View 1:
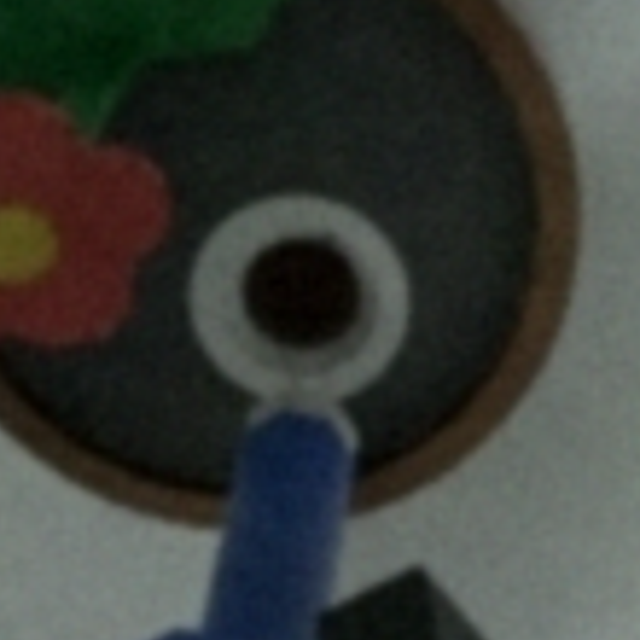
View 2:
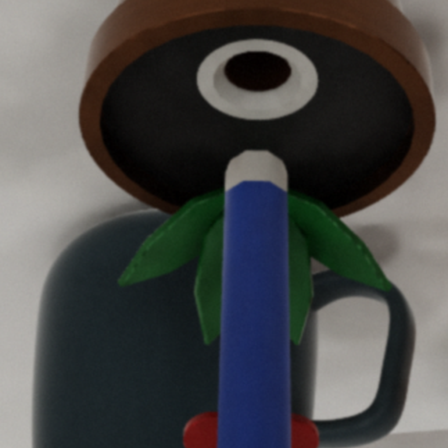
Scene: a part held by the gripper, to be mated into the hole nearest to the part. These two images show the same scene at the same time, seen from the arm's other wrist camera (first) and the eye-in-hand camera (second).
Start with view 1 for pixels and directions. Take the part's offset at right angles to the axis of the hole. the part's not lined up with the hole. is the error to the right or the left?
to the right
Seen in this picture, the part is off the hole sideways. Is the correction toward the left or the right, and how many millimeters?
Toward the left, 3.5 mm
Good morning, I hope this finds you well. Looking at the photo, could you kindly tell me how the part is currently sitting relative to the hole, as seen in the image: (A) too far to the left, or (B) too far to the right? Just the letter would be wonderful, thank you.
B
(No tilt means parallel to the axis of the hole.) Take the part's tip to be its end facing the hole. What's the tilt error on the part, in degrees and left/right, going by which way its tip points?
2° left
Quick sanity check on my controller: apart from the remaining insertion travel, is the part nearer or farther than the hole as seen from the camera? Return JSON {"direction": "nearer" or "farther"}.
{"direction": "farther"}
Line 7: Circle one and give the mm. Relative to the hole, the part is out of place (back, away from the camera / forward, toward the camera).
Back, away from the camera, 3.6 mm
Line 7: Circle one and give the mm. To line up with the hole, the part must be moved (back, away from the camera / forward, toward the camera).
Forward, toward the camera, 3.6 mm
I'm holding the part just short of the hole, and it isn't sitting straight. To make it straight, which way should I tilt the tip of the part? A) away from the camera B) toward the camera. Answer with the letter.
A
